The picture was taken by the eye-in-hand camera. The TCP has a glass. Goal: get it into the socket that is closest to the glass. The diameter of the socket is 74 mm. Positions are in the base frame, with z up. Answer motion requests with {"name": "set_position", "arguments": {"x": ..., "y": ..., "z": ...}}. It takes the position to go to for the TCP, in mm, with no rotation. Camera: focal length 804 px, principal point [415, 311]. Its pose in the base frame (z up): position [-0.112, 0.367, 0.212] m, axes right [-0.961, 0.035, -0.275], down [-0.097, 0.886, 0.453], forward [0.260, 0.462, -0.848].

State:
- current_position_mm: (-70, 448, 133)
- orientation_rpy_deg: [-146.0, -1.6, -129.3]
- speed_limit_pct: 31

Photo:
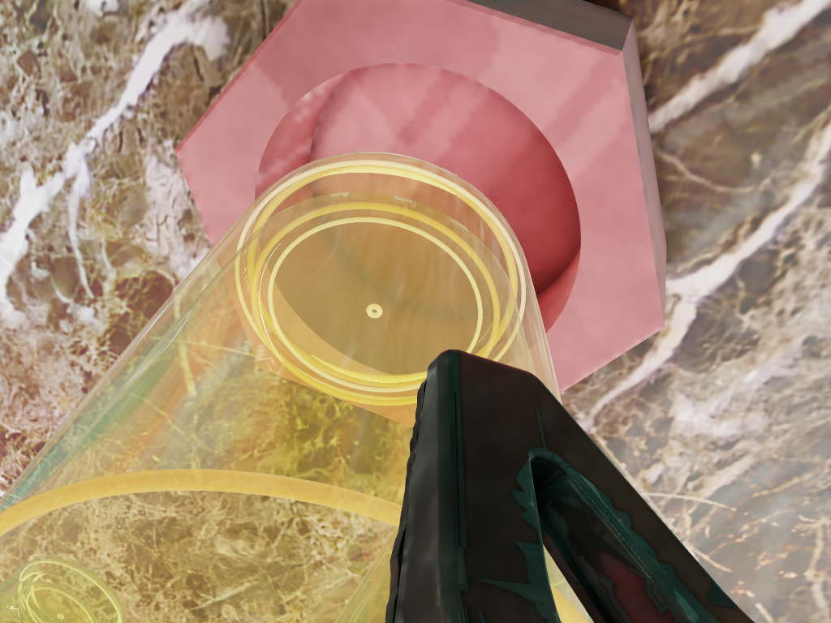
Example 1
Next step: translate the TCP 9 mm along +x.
{"name": "set_position", "arguments": {"x": -61, "y": 448, "z": 133}}
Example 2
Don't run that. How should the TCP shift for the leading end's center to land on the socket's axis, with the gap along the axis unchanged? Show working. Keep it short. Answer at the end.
Now at (-70, 448, 133)
Move by (-3, -6, 0)
x: -70 - 3 = -73
y: 448 - 6 = 442
z: 133 + 0 = 133
Answer: {"name": "set_position", "arguments": {"x": -73, "y": 442, "z": 133}}
